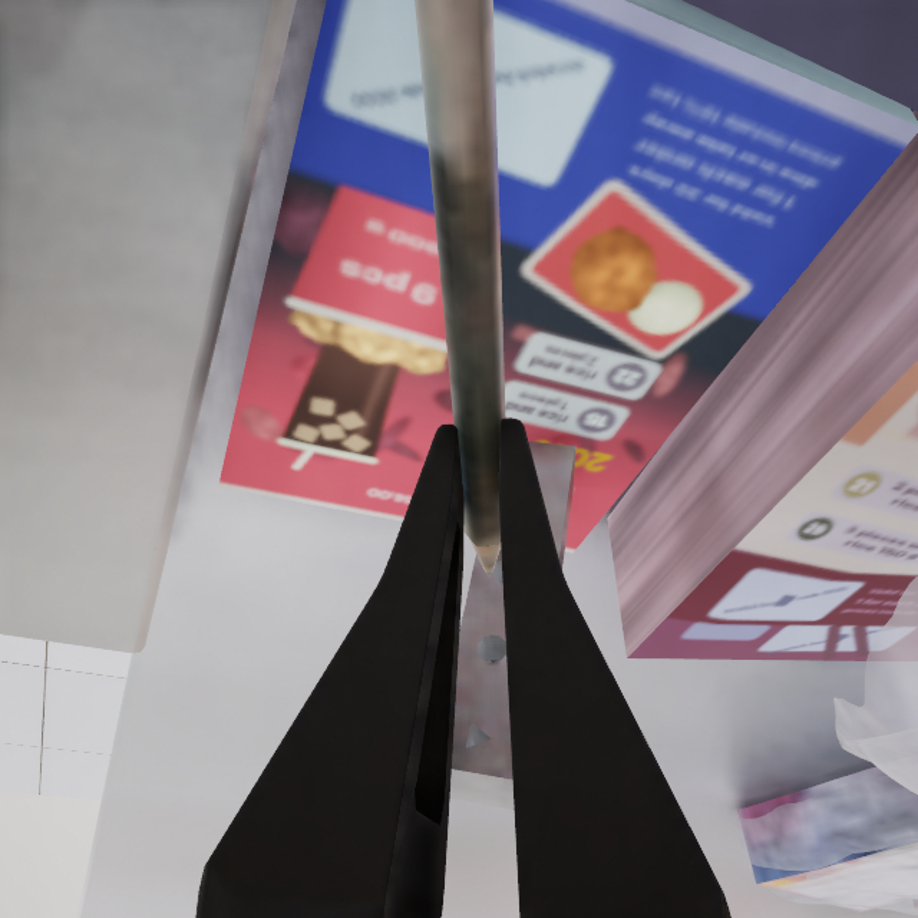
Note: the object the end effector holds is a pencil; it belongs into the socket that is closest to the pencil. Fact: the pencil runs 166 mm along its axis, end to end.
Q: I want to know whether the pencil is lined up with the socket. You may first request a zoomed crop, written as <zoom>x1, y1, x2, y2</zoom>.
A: <zoom>370, 440, 640, 710</zoom>
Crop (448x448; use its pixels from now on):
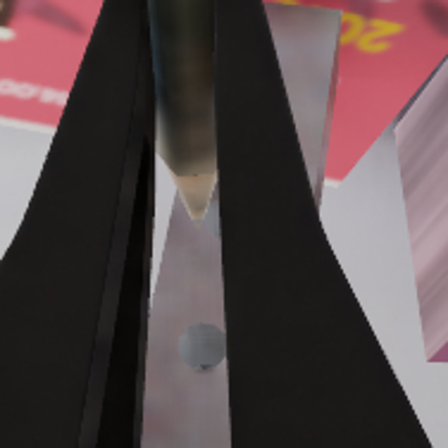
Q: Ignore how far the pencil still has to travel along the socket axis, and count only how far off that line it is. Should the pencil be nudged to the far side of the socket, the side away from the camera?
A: No
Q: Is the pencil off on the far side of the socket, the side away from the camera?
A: Yes
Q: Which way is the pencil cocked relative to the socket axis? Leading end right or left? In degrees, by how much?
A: 0 degrees
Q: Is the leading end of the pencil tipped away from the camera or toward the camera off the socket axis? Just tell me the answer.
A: toward
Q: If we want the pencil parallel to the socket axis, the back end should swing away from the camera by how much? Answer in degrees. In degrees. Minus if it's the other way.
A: -4
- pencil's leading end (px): (198, 232)
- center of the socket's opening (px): (203, 345)
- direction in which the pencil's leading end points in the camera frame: [0.06, 0.68, 0.73]
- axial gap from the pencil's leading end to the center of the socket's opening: 19 mm
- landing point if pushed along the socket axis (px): (204, 307)
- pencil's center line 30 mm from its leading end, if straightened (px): (187, 83)
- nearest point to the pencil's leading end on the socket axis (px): (197, 272)
